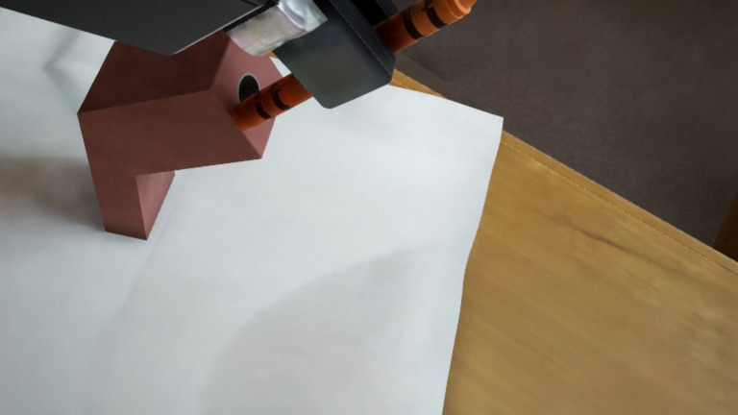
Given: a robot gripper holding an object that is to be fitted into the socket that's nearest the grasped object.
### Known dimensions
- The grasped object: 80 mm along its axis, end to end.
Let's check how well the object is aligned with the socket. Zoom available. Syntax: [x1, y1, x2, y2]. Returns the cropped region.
[180, 50, 370, 240]
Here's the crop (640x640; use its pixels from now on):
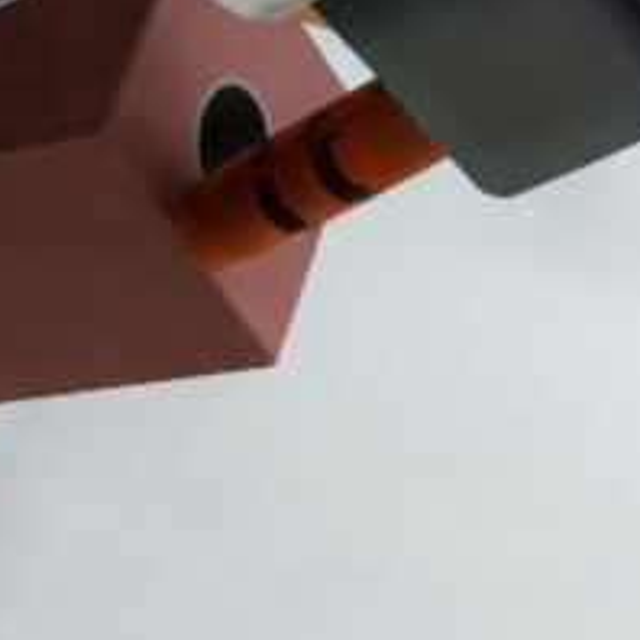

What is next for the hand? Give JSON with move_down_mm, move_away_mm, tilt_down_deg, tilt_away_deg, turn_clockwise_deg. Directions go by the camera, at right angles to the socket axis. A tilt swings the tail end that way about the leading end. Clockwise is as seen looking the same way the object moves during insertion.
{"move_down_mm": -6.2, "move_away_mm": 7.8, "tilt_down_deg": 15, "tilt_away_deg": 8, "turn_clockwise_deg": 0}

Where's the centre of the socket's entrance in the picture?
(234, 149)

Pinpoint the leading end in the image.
(209, 228)

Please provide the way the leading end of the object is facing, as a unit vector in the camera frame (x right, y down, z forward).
[-0.76, 0.32, 0.56]

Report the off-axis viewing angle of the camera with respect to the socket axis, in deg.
58.0

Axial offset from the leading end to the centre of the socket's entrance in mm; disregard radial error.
1.0 mm

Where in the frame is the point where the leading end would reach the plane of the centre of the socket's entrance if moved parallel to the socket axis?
(199, 229)
